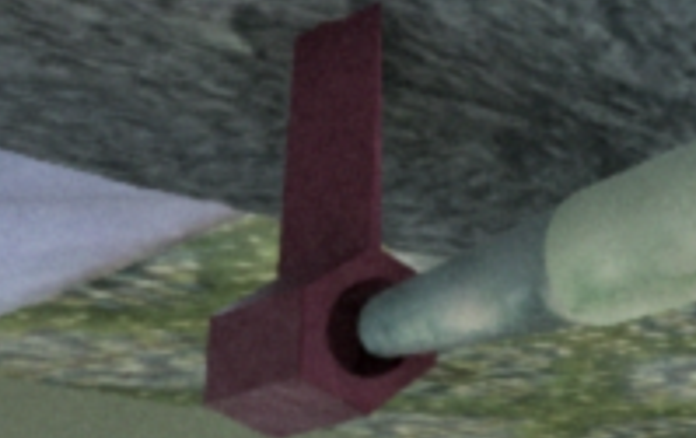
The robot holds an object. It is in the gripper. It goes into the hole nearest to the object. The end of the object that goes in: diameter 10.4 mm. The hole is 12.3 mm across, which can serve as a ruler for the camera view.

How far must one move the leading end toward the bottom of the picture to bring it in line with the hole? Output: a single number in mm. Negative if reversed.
-0.2
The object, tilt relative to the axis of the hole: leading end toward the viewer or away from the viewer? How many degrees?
4.5° toward
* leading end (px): [384, 325]
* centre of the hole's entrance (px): [373, 326]
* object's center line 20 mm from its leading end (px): [503, 288]
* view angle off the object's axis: 40.2°
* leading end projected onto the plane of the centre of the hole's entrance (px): [374, 328]
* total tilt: 4.5°
